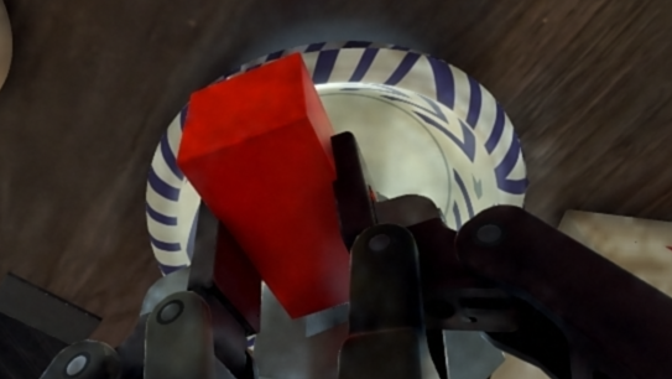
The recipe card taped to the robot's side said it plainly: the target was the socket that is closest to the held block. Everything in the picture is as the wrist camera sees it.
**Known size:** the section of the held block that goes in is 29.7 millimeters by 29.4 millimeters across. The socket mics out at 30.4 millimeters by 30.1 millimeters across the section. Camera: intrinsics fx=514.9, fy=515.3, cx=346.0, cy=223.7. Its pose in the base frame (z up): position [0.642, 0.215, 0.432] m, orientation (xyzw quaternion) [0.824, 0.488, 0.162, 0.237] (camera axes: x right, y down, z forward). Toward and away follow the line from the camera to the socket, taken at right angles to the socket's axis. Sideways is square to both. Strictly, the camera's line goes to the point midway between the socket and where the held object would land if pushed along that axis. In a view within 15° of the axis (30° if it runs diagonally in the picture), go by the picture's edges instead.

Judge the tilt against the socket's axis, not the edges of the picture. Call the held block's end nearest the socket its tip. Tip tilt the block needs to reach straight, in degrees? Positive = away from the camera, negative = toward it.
-13°
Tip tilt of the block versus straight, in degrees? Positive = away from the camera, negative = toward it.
+13°
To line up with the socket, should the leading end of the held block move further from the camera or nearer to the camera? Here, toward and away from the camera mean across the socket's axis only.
further
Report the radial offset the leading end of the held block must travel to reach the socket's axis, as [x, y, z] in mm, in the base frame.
[0.0, -0.4, -1.7]
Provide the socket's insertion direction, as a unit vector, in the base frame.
[1.00, 0.00, 0.00]
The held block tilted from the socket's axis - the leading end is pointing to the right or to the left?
left
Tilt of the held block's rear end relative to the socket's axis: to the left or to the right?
right
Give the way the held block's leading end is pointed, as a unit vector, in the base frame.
[0.97, -0.14, -0.18]
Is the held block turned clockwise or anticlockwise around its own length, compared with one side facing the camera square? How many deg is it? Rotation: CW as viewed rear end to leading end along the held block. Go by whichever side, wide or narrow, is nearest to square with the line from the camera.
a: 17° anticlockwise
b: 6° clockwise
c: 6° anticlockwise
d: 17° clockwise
d
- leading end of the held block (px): [335, 267]
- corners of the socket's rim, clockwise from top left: [307, 273], [387, 238], [398, 300], [304, 338]
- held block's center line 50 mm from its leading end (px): [261, 138]
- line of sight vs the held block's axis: 44°
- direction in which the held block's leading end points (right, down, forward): [0.33, 0.67, 0.67]
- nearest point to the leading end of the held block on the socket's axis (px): [333, 264]
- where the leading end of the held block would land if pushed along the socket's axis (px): [349, 288]
